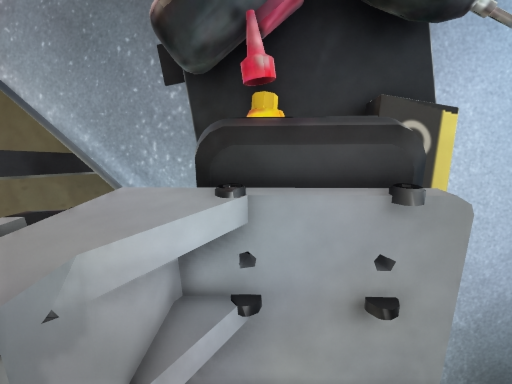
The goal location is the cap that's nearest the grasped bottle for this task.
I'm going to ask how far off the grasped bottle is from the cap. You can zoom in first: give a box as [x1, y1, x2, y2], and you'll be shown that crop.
[210, 20, 310, 120]
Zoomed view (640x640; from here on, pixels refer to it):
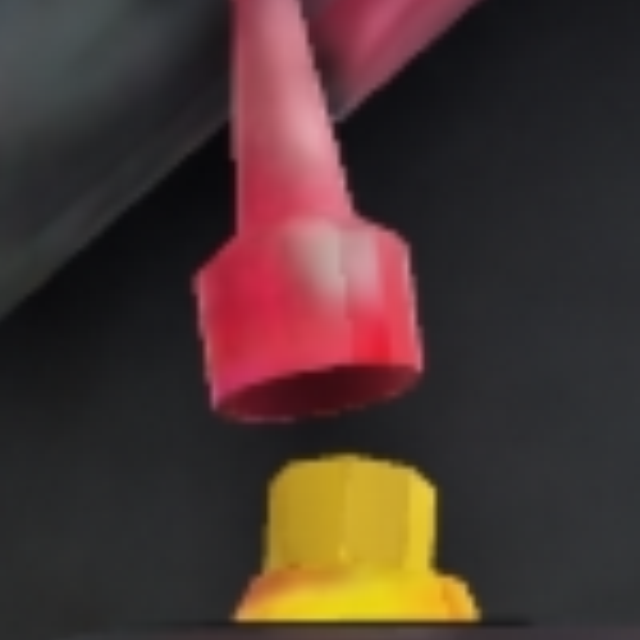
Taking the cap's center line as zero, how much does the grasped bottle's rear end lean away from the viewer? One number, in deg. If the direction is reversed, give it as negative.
-11
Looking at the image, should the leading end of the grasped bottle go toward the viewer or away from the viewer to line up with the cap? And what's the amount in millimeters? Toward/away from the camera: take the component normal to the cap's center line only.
Unclear from this view: probably between 5.0 mm toward and 6.0 mm away. A closer look or another angle would help.
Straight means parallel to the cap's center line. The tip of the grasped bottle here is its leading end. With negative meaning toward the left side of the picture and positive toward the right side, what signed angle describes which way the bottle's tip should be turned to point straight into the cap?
-10°
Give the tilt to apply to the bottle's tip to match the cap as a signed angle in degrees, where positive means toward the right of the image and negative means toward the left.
-10°
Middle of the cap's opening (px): x=317, y=390
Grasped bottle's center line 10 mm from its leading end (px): x=346, y=595
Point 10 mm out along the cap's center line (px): x=330, y=501
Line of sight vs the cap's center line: 78°
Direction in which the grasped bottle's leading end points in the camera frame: [0.05, -1.00, -0.01]
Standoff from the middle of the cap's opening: 9.6 mm
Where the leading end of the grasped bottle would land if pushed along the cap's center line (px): x=339, y=378
